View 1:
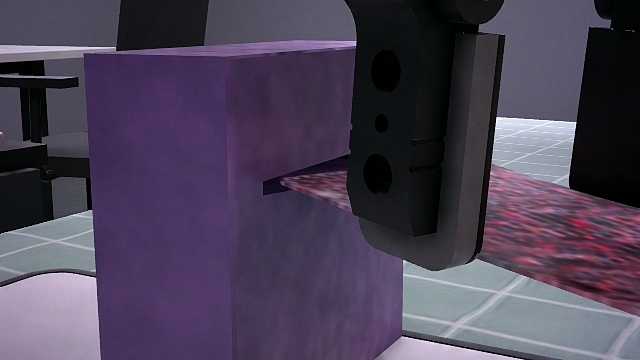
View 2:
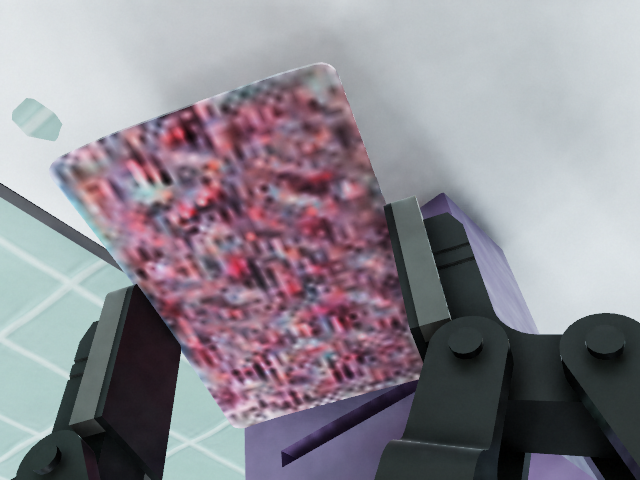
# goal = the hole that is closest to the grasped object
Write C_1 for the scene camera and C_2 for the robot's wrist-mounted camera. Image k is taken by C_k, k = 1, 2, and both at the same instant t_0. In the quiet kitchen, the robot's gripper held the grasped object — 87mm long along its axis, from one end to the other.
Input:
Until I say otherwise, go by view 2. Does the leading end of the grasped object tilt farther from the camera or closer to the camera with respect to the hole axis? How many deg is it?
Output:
Farther, 11 degrees
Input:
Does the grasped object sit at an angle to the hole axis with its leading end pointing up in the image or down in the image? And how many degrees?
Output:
Down, 20 degrees
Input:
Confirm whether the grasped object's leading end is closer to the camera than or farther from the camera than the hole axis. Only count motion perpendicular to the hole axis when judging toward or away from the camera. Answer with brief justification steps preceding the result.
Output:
View 2: leading end at [338, 399], hole at [364, 411]
View 1: leading end at [374, 167], hole at [331, 170]
Let g be the gap along the axis, d the offset away from view 2's camera, and s the offset downward in view 2
s ≈ 0.7 mm
In view 2 it looks 7.0 mm out along the axis: 0.72 g + 0.7 d = 7.0
In view 1 it looks -1.5 mm across the axis (down is positive): 0.62 d - 0.79 s = -1.5
Solving: g = 11.2 mm, d = -1.5 mm
So: Closer
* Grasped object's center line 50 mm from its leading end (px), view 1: [561, 228]
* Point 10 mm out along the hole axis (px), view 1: [370, 173]
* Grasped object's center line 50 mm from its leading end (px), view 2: [262, 257]
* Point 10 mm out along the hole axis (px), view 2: [339, 397]
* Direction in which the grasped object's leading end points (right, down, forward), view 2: [0.34, 0.74, 0.58]
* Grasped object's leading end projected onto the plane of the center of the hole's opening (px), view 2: [366, 416]
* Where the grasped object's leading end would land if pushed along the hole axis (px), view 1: [330, 163]
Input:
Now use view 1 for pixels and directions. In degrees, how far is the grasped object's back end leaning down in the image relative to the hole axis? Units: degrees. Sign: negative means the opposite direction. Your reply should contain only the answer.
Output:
10
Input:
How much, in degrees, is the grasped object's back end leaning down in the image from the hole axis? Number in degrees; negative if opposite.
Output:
10
